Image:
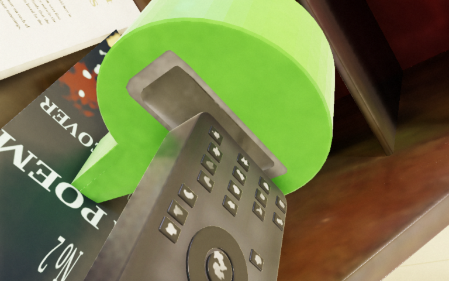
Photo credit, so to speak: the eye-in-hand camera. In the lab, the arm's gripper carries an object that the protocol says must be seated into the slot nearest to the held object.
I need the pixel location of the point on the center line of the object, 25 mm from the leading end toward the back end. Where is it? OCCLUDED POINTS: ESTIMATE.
[215, 208]
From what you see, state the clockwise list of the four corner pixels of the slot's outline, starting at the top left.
[135, 94], [178, 63], [277, 165], [231, 182]
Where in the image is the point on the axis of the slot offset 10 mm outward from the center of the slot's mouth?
[201, 148]
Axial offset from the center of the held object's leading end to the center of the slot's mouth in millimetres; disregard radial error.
2 mm
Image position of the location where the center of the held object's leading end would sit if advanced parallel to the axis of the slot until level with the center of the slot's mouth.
[231, 159]
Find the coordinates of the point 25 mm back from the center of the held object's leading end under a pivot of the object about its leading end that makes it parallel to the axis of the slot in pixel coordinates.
[215, 211]
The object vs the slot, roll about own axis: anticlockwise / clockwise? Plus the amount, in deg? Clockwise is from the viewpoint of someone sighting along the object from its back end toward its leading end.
0°
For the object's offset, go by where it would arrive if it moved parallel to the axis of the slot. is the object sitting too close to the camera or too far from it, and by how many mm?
too far from the camera, 13 mm
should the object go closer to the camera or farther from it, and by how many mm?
closer to the camera, 13 mm
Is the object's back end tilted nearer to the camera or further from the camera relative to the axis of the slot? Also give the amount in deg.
5° nearer
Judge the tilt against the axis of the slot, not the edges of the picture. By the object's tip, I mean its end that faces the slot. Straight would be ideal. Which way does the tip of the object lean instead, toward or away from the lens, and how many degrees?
Away from the lens, 5°
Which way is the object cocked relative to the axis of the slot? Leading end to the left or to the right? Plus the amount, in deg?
1° right
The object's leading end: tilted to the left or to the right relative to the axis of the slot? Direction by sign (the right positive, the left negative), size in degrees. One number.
1
